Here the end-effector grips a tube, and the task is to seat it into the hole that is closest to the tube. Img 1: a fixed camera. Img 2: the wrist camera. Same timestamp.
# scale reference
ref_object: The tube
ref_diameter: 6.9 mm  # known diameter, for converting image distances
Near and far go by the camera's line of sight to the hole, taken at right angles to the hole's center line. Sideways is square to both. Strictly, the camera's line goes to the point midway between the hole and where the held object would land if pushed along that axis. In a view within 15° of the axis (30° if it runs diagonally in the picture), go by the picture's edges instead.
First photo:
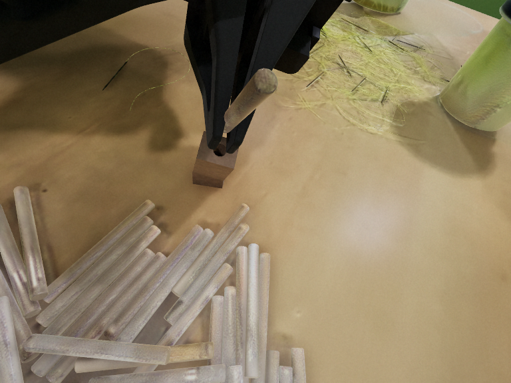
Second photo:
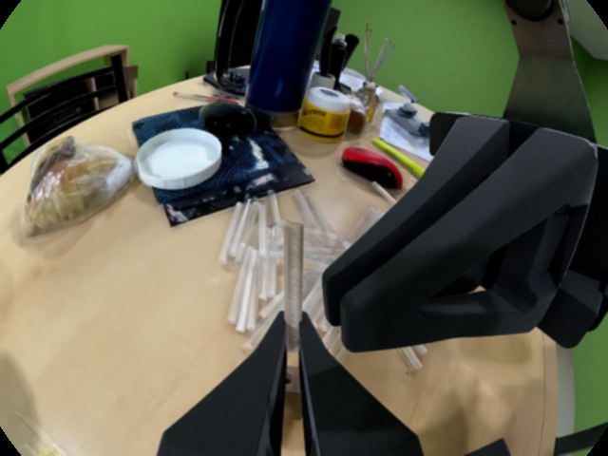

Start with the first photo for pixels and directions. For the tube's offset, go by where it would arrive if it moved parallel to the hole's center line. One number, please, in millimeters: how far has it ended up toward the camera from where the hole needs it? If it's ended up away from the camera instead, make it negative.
-1.2 mm

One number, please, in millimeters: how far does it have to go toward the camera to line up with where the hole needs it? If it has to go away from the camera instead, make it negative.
+1.2 mm

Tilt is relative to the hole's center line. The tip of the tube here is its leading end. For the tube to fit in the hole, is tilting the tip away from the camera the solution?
No
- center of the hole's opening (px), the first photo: (219, 150)
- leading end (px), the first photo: (224, 125)
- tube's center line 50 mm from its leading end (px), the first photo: (261, 85)
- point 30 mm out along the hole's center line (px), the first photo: (230, 130)
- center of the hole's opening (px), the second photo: (285, 378)
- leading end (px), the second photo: (293, 347)
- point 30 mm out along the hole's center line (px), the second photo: (287, 341)
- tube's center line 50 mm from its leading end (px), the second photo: (293, 233)
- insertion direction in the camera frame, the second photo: [-0.08, 0.92, 0.39]
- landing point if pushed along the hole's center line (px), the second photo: (290, 381)
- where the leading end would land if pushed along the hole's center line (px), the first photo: (215, 145)
